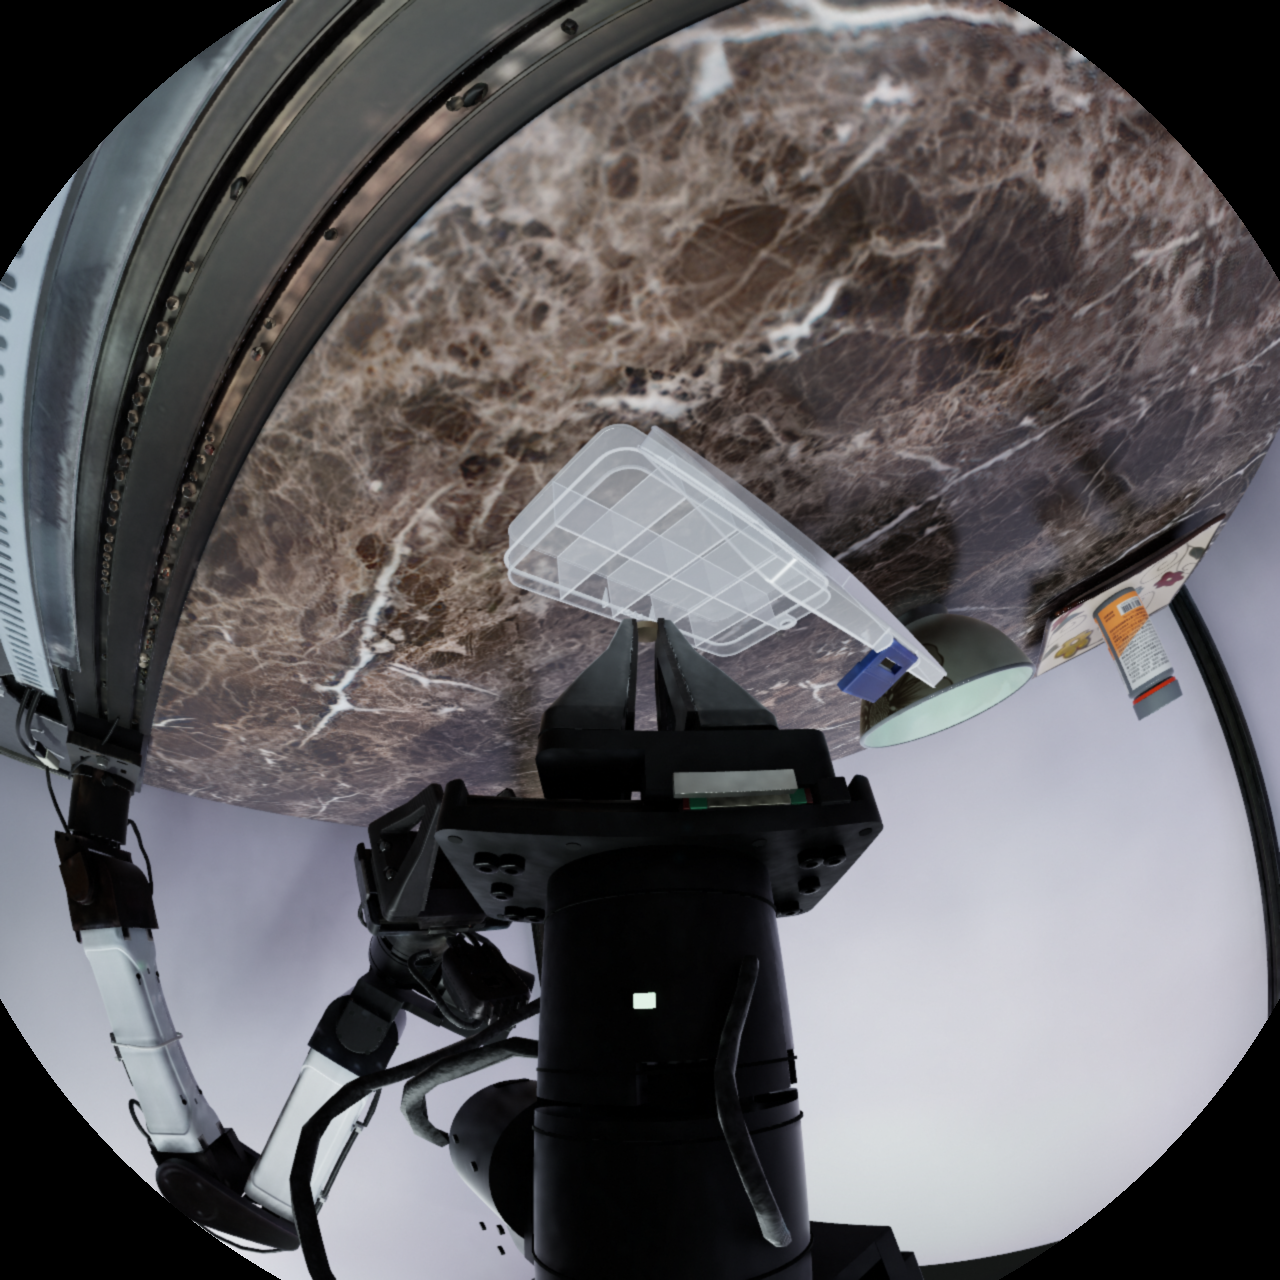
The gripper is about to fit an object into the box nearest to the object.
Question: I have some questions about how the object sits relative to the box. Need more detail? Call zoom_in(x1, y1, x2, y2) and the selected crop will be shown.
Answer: zoom_in(490, 520, 750, 780)
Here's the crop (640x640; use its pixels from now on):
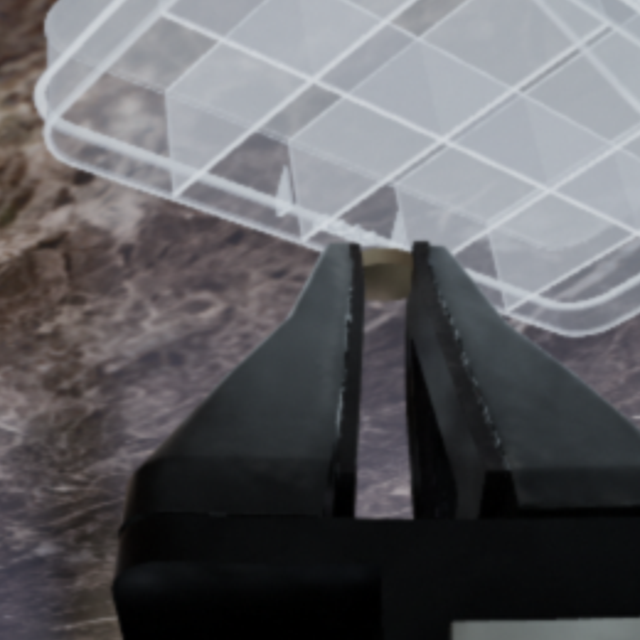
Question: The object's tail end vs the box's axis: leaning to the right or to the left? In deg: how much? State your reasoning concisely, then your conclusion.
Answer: Leading end at [384, 259]
10 mm back along its center line: [385, 315]
If it were straight, that would be at [395, 315]
The difference has a component of 9.8 px to the left
At about 6.57 px/mm, that's 9.8 / 6.57 = 1.5 mm
Its tail end leans asin(1.5 / 10) = 9° that way, so its leading end points to the right
Answer: 9° left
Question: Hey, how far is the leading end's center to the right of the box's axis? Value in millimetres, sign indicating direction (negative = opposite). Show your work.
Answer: Leading end at [384, 259], box at [426, 216]
Gap along the axis ≈ 4.8 mm
Pushed straight in, it lands at [379, 233]
Its miss has a component of 49.2 px to the left
Scale that way ≈ 6.36 px/mm
Offset = 49.2 / 6.36 = 7.7 mm
Answer: -7.7
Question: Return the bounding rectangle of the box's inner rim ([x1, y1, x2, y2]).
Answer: [305, 142, 546, 278]
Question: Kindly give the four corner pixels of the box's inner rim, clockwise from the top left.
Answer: [305, 240], [442, 142], [546, 191], [412, 278]
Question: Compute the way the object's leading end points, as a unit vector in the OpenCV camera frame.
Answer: [-0.01, -0.88, 0.48]
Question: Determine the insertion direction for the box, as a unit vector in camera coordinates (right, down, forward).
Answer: [-0.16, -0.87, 0.47]
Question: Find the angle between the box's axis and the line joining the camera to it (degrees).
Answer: 59
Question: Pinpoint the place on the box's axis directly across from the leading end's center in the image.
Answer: [431, 241]
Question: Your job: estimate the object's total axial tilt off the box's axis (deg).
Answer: 9
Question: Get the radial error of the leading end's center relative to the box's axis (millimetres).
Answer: 8.1
